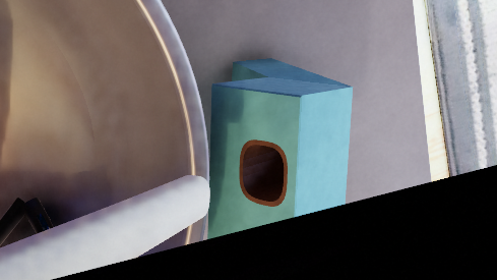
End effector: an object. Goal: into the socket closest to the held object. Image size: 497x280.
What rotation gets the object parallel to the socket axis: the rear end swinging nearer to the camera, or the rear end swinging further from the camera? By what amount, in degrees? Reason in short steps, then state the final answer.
If it were straight, the object would be seen about 44° from end-on
It's seen about 27° from end-on
Its rear end leans 44 - 27 = 17° nearer to the camera, so its leading end points further from the camera
Answer: further, 17°

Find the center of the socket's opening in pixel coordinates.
(262, 173)

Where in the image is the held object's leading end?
(195, 195)

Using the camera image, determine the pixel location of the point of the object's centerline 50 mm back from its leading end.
(83, 247)

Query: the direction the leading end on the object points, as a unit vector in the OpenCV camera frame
[0.33, -0.06, 0.94]

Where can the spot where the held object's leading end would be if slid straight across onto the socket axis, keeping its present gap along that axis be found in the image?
(195, 195)

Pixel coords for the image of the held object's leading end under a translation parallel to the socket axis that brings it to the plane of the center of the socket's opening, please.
(262, 173)

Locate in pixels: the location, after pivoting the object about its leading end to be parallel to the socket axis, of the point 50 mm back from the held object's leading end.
(26, 252)
